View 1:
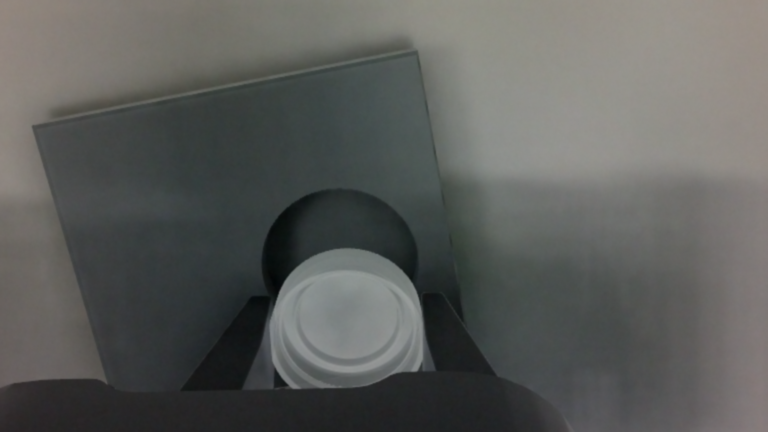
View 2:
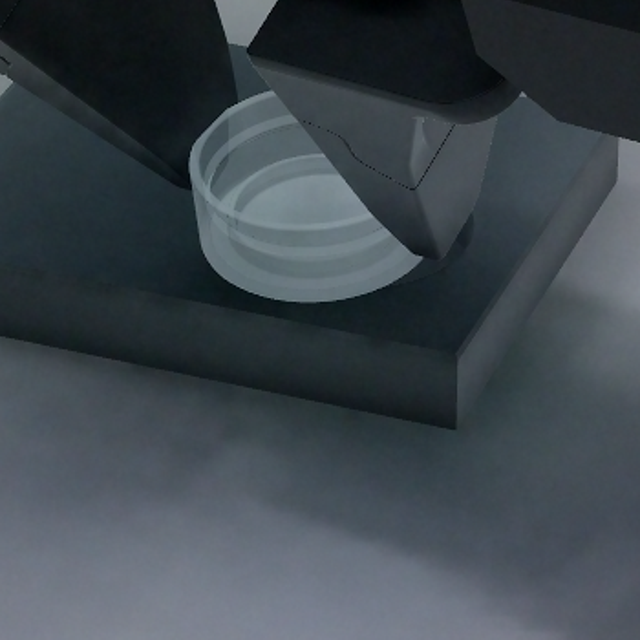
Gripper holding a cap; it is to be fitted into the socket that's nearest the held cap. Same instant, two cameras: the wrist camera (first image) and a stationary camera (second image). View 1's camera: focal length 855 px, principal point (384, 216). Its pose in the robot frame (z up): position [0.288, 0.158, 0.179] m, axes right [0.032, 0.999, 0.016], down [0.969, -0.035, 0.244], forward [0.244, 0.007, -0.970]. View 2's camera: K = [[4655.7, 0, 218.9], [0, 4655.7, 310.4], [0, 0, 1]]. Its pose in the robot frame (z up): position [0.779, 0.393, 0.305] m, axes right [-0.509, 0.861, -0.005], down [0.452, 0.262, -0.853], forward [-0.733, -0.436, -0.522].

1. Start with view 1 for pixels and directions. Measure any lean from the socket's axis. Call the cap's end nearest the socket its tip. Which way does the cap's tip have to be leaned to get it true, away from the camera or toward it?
Away
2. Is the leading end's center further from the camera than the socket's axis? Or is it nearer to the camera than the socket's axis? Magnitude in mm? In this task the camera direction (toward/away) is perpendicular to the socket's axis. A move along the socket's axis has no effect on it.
further, 9 mm
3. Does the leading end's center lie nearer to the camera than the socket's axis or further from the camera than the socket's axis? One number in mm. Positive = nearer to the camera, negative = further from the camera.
-9
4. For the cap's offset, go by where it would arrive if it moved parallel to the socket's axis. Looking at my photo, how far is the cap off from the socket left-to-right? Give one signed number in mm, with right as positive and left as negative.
+3 mm
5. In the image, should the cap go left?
Yes
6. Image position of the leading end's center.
(348, 312)
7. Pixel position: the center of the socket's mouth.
(340, 265)
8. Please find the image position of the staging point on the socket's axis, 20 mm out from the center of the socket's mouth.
(336, 298)
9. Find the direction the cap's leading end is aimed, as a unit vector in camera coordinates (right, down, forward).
[-0.01, -0.37, 0.93]
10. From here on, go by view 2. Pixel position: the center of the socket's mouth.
(345, 222)
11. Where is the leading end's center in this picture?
(319, 232)
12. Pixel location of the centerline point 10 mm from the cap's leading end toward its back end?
(313, 166)
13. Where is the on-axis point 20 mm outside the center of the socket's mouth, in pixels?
(346, 82)
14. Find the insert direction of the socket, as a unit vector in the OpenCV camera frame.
[0.01, 0.85, 0.52]
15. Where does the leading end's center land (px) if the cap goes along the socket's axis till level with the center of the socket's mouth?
(319, 257)
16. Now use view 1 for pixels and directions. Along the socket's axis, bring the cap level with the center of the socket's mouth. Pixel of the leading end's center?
(349, 306)
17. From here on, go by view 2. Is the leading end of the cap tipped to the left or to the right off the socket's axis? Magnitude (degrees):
right, 4.4°
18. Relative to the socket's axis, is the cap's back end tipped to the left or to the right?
left
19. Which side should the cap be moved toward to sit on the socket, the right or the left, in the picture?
right
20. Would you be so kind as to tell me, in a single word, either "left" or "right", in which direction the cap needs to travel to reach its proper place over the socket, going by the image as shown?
right
